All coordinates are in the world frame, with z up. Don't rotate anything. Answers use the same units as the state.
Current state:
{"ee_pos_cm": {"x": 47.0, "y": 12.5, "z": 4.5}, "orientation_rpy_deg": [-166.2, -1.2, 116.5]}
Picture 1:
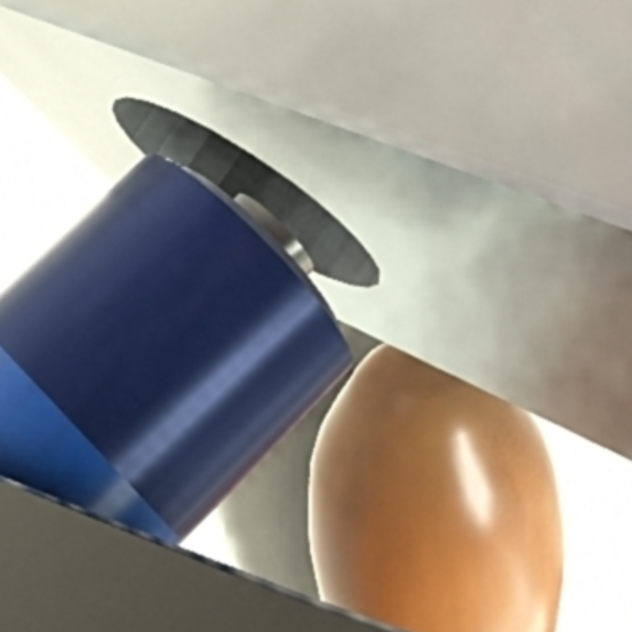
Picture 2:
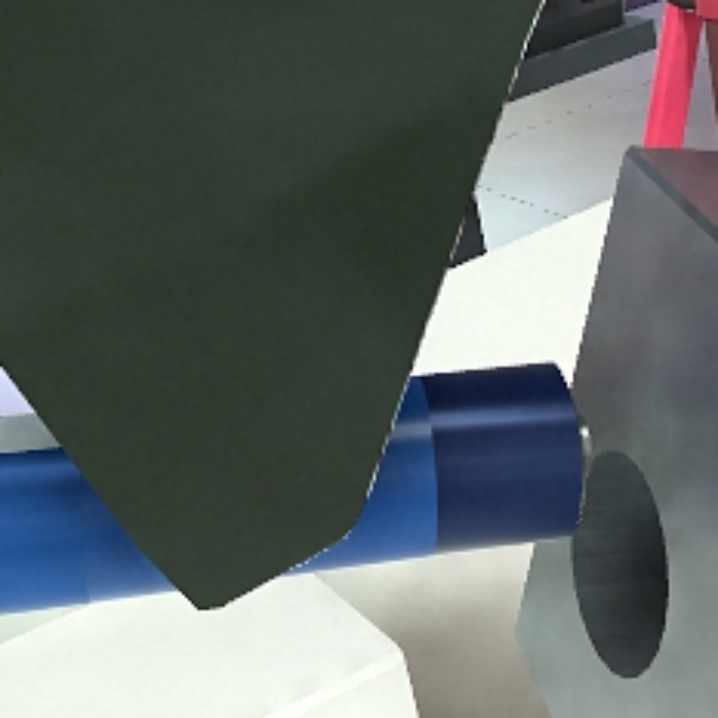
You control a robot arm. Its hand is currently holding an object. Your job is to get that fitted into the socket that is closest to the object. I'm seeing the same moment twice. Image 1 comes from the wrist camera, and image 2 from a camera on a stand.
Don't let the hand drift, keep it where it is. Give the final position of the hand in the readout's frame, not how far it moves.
{"x": 47.0, "y": 12.5, "z": 4.5}
